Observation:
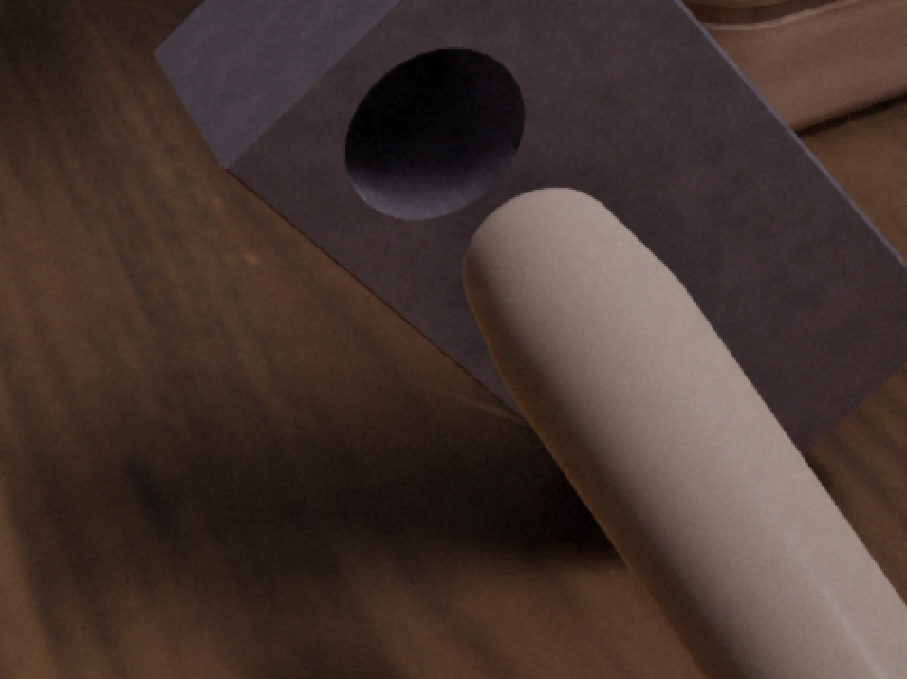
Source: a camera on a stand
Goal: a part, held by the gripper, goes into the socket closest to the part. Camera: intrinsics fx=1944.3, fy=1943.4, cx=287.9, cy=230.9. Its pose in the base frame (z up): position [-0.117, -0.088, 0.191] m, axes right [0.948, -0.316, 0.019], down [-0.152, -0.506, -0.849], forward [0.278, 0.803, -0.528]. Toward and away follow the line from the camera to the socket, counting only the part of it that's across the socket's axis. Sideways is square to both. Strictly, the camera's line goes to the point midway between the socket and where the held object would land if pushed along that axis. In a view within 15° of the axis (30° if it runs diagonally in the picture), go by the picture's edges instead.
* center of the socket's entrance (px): [435, 136]
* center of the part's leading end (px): [525, 237]
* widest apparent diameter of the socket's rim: 194 px
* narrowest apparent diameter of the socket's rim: 154 px
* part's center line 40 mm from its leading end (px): [747, 561]
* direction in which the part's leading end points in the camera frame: [-0.33, -0.60, 0.73]
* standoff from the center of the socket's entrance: 14.4 mm
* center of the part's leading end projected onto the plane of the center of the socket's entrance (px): [463, 161]
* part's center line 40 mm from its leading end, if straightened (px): [751, 515]
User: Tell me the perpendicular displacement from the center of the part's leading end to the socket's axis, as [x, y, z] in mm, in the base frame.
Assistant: [-3.0, 0.0, 3.3]
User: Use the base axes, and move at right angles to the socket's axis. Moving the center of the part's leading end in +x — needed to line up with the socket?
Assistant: no
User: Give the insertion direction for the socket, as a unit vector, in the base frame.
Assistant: [0.00, 1.00, 0.00]
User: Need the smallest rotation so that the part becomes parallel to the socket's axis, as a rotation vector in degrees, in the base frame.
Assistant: [-7, 0, -1]
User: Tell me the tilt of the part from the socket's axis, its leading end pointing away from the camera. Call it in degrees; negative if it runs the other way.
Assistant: -6
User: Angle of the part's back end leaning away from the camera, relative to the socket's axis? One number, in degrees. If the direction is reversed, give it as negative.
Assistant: 6
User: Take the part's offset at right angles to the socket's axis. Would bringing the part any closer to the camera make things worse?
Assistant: No
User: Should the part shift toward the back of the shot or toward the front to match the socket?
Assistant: Toward the front
